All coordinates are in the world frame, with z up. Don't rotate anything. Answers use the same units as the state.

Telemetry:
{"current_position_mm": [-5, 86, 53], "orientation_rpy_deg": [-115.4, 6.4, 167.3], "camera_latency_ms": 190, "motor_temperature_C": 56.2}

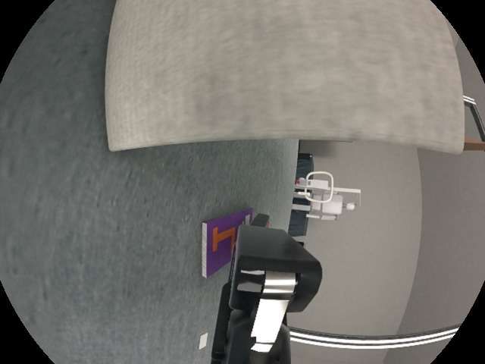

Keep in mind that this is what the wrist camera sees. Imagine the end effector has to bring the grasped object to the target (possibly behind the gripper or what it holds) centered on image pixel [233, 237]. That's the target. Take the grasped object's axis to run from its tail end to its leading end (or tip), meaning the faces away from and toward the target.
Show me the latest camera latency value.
190 ms
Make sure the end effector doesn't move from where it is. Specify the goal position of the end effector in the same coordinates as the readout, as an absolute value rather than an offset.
[-5, 86, 53]
